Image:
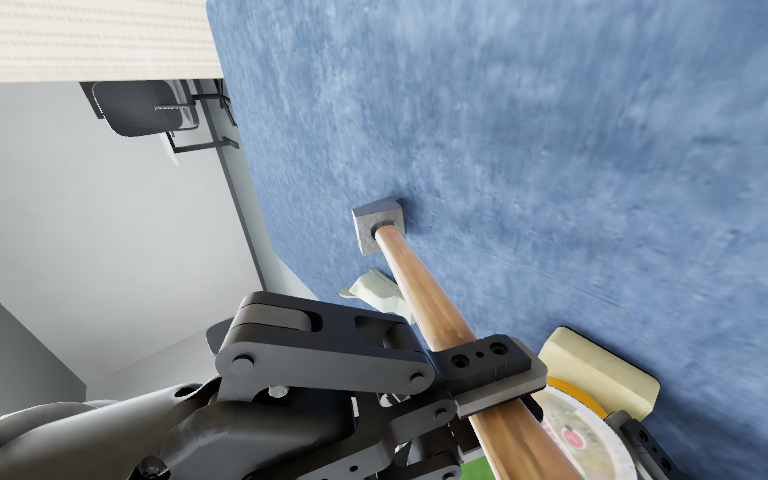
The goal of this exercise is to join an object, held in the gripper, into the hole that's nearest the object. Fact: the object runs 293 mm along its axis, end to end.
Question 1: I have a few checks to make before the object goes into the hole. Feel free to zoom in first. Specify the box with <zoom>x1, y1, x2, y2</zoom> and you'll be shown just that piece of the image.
<zoom>330, 180, 430, 280</zoom>
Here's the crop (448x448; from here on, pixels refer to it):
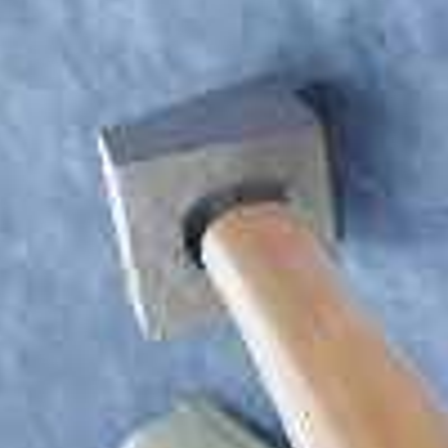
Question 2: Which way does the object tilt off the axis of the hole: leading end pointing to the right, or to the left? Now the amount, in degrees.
Right, 2.1°
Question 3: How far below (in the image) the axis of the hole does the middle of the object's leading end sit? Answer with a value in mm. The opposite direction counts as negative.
-2.3
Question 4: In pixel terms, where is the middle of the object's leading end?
(254, 241)
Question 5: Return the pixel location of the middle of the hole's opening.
(243, 228)
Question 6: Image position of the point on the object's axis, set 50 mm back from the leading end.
(300, 318)
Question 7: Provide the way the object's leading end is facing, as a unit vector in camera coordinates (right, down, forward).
[-0.18, -0.34, 0.92]
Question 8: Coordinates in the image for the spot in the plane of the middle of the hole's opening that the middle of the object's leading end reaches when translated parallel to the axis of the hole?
(239, 219)
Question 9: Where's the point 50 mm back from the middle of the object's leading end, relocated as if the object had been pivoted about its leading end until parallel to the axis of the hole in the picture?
(308, 321)
